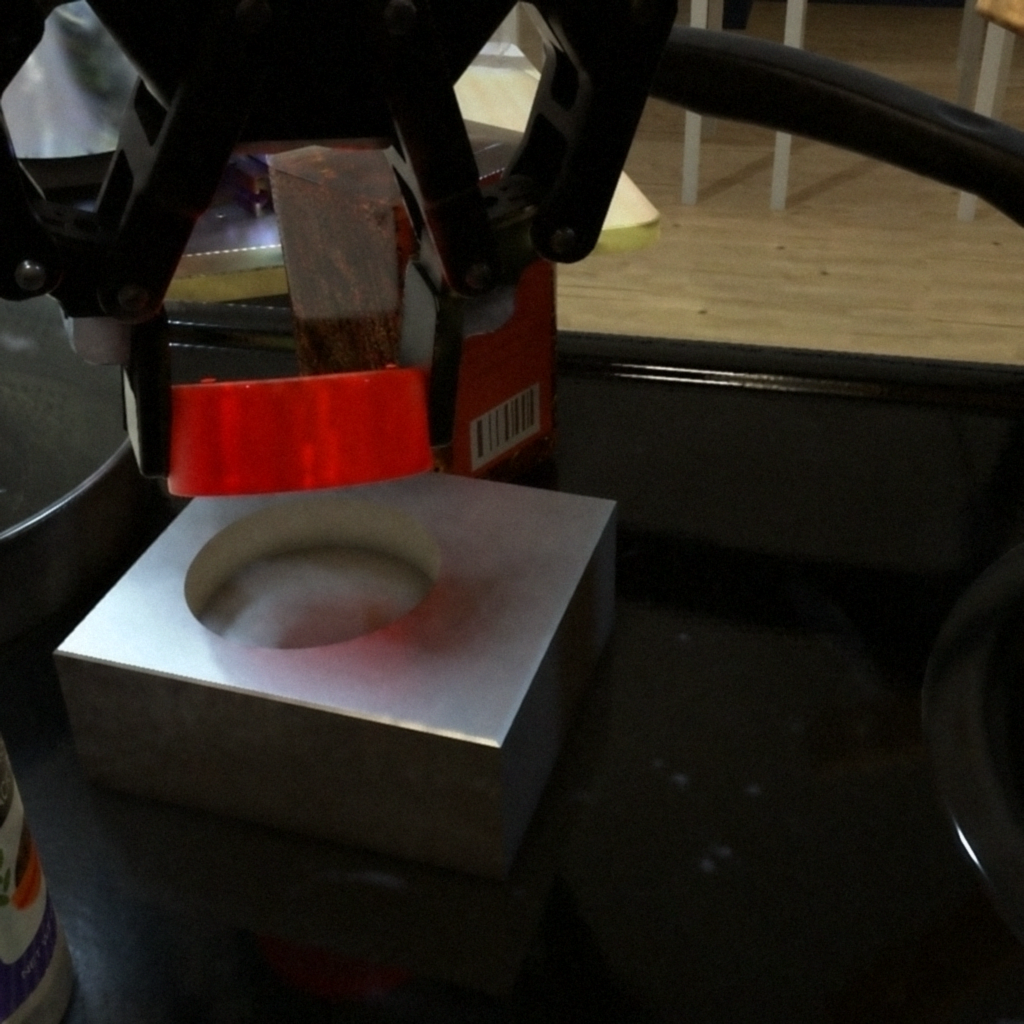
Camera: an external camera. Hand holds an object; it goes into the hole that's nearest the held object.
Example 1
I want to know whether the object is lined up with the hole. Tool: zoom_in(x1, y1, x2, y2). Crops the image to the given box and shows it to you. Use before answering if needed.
zoom_in(100, 230, 580, 710)
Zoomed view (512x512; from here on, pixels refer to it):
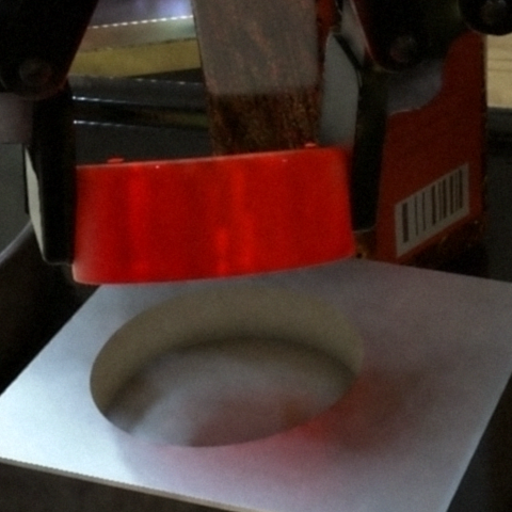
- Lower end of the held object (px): (216, 270)
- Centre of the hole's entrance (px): (226, 361)
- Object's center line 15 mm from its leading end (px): (209, 195)
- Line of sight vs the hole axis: 54 degrees
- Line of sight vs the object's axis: 85 degrees
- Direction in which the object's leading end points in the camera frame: [0.08, 0.99, 0.12]
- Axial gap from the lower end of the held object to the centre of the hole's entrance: 22.8 mm
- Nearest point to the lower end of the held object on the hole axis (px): (215, 269)
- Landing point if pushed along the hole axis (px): (227, 361)
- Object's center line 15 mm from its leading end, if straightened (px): (208, 205)
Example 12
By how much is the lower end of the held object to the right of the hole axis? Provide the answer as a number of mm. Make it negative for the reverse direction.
0.0
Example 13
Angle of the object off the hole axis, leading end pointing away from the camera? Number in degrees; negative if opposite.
-27
